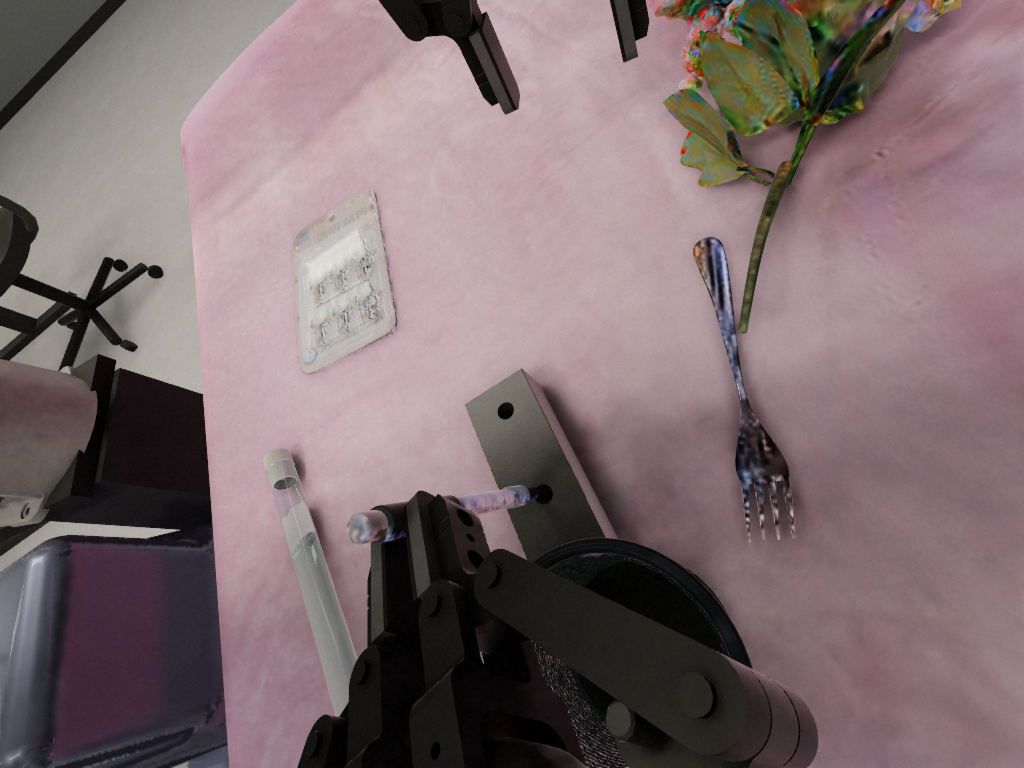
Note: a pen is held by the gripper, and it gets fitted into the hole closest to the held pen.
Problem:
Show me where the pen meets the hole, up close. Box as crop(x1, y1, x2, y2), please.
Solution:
crop(490, 440, 590, 540)
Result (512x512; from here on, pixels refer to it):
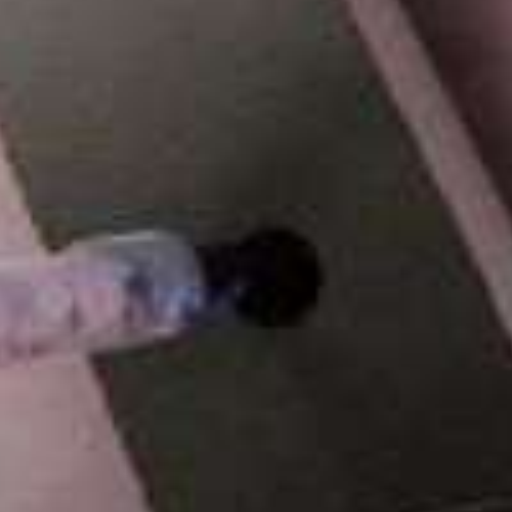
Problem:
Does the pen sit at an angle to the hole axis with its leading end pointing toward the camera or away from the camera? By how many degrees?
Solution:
away, 6 deg
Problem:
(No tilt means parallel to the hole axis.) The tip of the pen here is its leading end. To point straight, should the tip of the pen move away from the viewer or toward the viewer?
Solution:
toward
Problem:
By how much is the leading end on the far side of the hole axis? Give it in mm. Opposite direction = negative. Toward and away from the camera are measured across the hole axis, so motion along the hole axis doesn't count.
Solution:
4.6
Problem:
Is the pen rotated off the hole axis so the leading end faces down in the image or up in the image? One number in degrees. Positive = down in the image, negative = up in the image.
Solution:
-10
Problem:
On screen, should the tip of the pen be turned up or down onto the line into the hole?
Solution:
down
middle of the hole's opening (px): (273, 277)
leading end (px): (226, 269)
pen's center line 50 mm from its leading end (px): (30, 309)
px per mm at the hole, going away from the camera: 8.8
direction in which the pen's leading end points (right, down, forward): [0.39, 0.14, 0.91]
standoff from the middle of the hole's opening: 1.9 mm
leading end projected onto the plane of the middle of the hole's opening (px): (233, 271)
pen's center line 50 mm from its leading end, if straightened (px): (14, 194)
